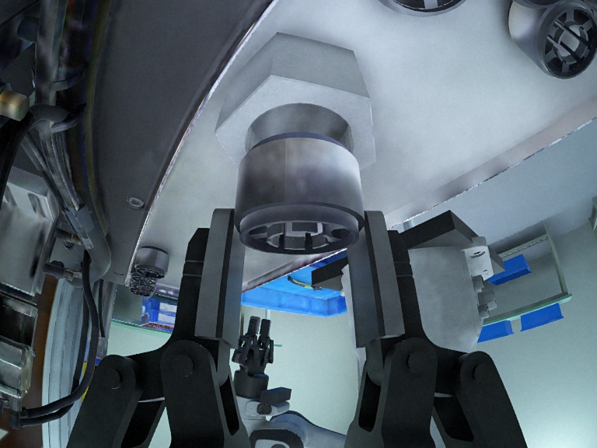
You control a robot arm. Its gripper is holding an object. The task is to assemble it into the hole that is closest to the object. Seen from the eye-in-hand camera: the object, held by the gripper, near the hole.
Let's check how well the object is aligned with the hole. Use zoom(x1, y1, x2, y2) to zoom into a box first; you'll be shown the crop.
zoom(160, 0, 450, 290)
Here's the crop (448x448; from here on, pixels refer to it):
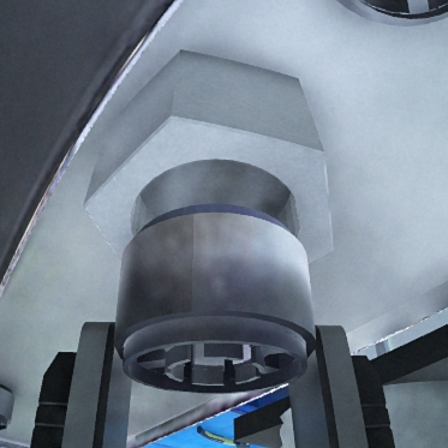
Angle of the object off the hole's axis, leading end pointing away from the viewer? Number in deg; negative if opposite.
-9
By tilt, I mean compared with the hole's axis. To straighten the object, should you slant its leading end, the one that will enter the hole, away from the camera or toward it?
away
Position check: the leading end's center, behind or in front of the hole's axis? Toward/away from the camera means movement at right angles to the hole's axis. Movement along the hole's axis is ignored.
in front
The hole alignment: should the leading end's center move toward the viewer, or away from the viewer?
away
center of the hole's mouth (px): [215, 227]
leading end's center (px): [214, 254]
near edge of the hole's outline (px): [215, 158]
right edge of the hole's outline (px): [300, 228]
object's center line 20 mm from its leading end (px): [214, 351]
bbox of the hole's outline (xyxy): [130, 159, 300, 279]
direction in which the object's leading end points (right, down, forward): [0.00, -0.94, 0.34]
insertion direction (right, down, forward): [0.00, -0.88, 0.48]
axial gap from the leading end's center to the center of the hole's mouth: 0.0117 m
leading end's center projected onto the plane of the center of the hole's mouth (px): [214, 214]
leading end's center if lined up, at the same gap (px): [215, 268]
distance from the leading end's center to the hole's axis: 0.0041 m
